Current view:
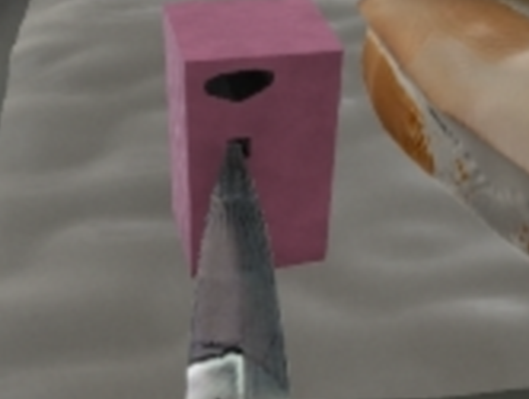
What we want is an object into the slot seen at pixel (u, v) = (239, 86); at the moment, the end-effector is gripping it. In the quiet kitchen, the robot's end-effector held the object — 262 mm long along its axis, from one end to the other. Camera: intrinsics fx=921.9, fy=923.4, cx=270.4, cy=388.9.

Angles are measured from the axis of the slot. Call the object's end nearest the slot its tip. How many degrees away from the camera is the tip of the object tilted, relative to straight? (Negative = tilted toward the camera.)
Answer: -3°
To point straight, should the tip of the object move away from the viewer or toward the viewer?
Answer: away
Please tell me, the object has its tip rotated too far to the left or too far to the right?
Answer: Too far to the right.
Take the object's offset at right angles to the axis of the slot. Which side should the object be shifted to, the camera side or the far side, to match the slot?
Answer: The camera side, 2 mm.
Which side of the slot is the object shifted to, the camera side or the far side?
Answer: The far side, 2 mm.
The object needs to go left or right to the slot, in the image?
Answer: Right
